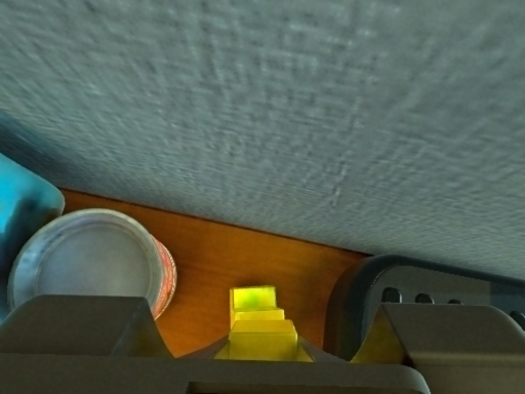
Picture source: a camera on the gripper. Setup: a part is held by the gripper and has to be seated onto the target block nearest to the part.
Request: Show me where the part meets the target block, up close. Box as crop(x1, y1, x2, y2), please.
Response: crop(190, 244, 340, 394)
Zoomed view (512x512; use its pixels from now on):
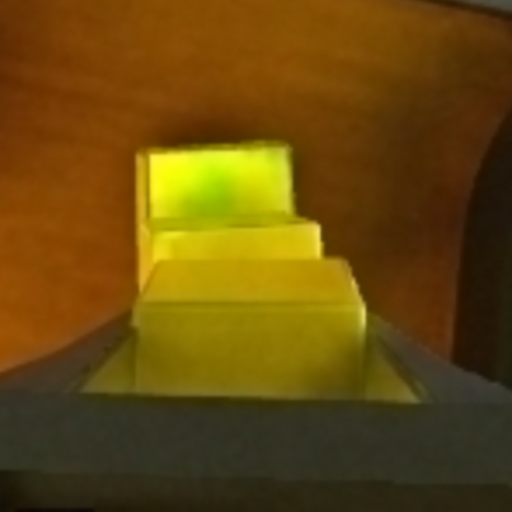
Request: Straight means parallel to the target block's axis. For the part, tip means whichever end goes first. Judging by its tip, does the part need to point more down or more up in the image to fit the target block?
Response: down
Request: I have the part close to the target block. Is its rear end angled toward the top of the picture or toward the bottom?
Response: Bottom
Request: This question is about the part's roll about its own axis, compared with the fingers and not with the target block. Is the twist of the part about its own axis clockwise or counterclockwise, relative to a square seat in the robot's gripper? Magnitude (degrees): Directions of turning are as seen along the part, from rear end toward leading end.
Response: counterclockwise, 1 deg
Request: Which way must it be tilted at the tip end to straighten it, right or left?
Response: left
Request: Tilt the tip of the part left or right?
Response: Left
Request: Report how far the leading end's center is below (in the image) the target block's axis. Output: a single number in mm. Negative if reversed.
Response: +2.3
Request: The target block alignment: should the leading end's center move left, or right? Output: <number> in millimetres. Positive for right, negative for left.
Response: +0.6
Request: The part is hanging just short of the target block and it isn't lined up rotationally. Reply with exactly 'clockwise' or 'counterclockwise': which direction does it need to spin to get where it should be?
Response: counterclockwise
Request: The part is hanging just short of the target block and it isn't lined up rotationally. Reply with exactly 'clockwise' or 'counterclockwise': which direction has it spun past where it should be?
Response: clockwise
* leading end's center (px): (252, 358)
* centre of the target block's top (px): (241, 326)
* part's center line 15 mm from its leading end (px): (251, 390)
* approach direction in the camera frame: [-0.16, 0.27, 0.95]
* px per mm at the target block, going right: 6.0
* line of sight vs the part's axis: 15 deg
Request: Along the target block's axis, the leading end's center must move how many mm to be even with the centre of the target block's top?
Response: Unclear from nearly end-on: about 5 to 25 mm. A look from the side would settle it.
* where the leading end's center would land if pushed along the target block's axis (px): (237, 341)
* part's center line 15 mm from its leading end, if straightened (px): (270, 379)
